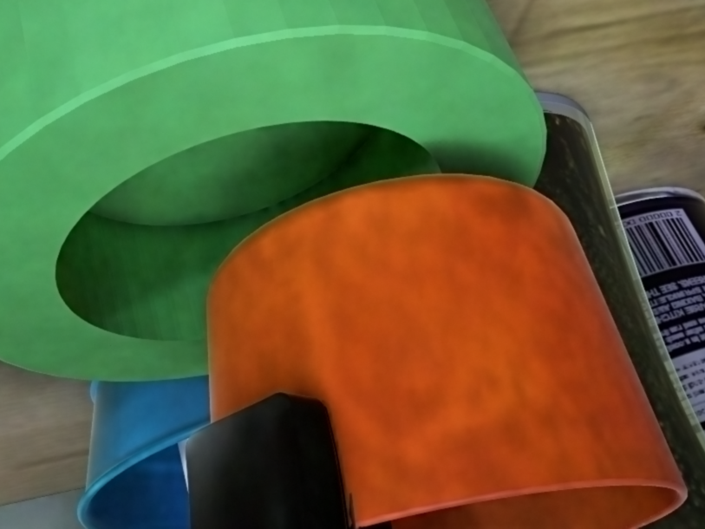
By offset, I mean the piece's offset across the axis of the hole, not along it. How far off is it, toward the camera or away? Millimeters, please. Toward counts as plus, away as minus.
-6.4 mm
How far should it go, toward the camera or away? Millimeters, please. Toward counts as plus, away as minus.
+6.4 mm
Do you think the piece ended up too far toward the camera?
No
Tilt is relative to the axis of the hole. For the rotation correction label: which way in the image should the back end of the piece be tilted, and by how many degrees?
Right, 7°
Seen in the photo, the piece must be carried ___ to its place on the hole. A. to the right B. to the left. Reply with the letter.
B
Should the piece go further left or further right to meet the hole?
left
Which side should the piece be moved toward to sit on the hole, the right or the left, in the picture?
left
